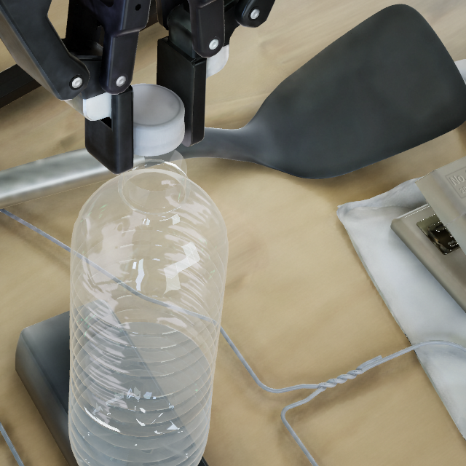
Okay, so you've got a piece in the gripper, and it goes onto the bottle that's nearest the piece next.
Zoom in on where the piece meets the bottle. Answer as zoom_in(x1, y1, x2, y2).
zoom_in(30, 40, 240, 250)
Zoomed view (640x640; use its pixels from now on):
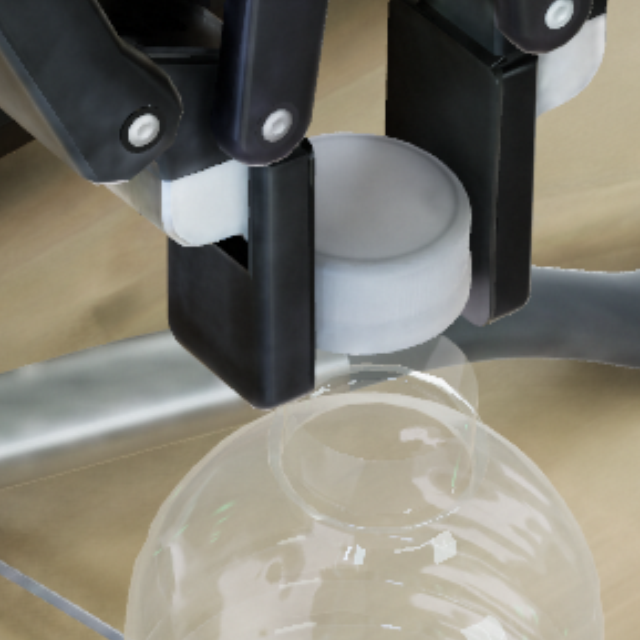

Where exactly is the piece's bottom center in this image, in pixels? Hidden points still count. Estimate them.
(351, 278)

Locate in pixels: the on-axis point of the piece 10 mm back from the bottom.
(356, 212)

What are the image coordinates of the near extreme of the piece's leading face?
(347, 355)

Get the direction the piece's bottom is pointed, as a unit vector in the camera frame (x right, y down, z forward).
[-0.10, 0.73, 0.68]

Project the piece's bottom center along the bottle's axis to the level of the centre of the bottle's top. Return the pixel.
(343, 436)

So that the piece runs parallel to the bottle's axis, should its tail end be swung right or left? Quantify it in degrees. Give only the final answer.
left, 1°

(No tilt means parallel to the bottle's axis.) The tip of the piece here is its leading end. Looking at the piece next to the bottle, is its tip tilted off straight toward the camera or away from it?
Its tip is tilted off toward the camera.

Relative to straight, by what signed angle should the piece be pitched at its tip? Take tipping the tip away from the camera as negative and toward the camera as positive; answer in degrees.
-7°

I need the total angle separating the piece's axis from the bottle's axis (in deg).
7°
